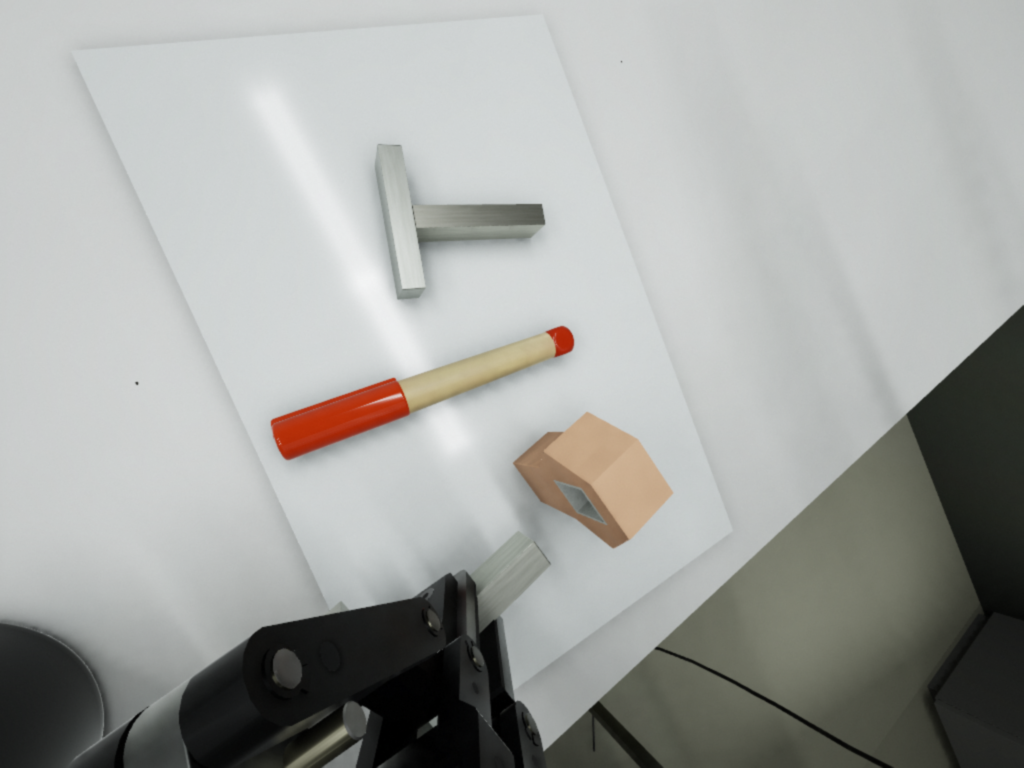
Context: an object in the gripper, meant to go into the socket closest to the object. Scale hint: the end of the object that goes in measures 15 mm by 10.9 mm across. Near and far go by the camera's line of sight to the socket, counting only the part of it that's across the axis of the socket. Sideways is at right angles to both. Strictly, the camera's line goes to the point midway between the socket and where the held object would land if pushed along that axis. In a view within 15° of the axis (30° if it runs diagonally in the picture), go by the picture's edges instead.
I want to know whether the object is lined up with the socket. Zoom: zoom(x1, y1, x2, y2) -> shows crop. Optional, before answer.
zoom(440, 420, 670, 650)
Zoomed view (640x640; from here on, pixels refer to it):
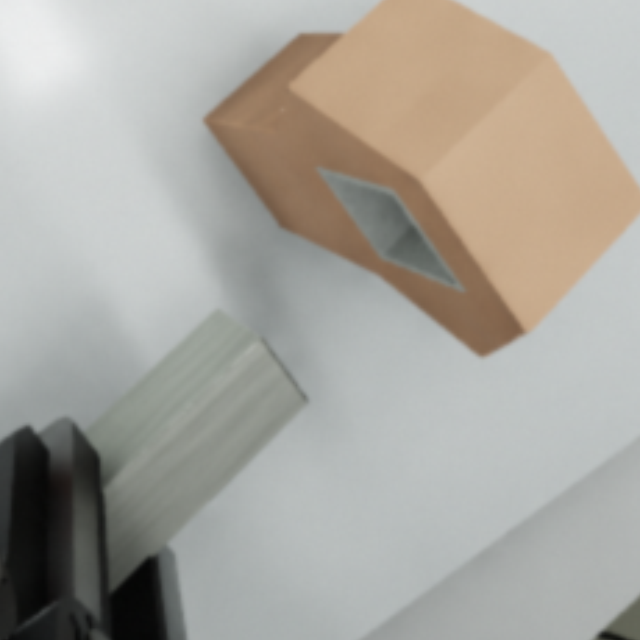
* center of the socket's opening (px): [386, 226]
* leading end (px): [262, 352]
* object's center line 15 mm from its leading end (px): [176, 434]
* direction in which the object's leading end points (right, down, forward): [0.75, -0.58, 0.32]
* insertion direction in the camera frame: [0.74, -0.59, 0.33]
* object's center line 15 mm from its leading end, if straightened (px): [177, 435]
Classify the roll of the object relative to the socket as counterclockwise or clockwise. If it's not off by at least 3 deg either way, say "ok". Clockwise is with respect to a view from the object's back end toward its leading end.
ok
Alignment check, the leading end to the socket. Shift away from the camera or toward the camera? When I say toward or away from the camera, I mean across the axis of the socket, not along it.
toward
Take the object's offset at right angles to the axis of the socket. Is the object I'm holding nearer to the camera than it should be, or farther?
It's farther than it should be.
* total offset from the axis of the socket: 4.7 mm
